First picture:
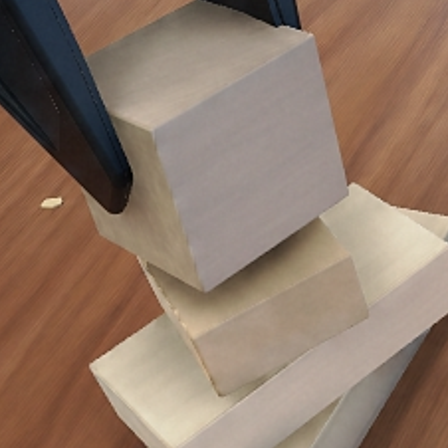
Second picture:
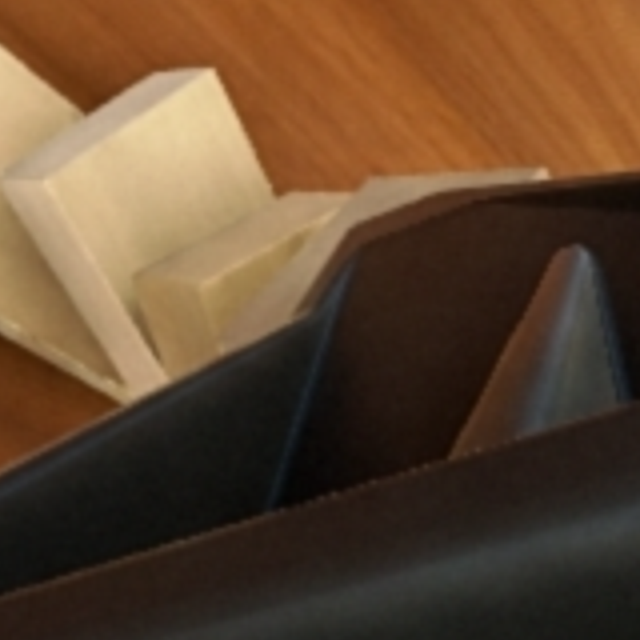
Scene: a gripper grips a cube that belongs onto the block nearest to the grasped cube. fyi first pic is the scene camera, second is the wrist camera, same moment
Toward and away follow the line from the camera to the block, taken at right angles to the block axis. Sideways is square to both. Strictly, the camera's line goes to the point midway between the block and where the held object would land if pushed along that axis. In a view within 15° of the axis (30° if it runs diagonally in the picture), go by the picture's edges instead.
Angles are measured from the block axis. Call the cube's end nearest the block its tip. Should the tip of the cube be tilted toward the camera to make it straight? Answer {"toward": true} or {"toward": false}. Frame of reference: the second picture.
{"toward": true}
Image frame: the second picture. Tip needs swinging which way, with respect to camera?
Toward the camera.
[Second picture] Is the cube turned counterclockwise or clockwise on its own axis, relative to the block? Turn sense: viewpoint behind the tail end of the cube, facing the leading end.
counterclockwise
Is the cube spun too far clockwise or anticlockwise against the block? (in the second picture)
anticlockwise
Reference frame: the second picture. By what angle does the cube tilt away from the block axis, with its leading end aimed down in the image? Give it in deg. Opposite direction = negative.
1
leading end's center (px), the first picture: (224, 216)
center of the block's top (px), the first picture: (236, 246)
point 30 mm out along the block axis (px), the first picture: (175, 98)
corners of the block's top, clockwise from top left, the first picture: (127, 240), (276, 165), (352, 252), (190, 339)
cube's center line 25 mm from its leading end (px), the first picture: (180, 76)
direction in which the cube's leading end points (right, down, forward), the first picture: [0.16, 0.77, 0.62]
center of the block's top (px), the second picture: (320, 337)
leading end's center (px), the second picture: (360, 343)
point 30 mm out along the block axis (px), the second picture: (510, 374)
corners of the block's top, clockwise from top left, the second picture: (197, 285), (368, 190), (416, 378), (269, 493)
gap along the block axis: 6.9 mm
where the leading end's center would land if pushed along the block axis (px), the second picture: (322, 336)
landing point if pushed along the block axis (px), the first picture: (237, 247)
